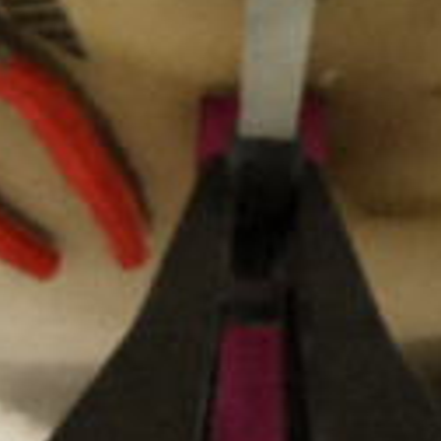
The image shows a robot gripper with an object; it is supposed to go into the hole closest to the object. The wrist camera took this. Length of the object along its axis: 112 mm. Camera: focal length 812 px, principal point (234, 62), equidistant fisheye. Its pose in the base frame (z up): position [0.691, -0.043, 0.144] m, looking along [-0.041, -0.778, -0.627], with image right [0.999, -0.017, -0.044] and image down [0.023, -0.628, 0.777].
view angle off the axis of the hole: 22 deg
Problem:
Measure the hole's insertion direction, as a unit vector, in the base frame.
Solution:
[-0.03, -1.00, 0.00]
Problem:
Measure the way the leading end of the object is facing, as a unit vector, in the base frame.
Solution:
[-0.04, -1.00, 0.00]
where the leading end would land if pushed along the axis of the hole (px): (250, 309)
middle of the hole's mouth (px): (250, 298)
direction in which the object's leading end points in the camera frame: [-0.02, 0.63, 0.78]
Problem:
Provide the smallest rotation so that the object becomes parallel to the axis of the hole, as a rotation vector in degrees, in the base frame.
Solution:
[0, 0, 1]
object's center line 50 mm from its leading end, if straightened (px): (266, 69)
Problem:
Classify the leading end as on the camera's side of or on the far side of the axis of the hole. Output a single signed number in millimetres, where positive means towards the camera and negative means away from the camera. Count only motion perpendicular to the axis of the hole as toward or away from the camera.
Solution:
2
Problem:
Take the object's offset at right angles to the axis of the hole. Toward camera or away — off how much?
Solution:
2 mm toward the camera.
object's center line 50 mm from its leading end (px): (272, 70)
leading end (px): (253, 265)
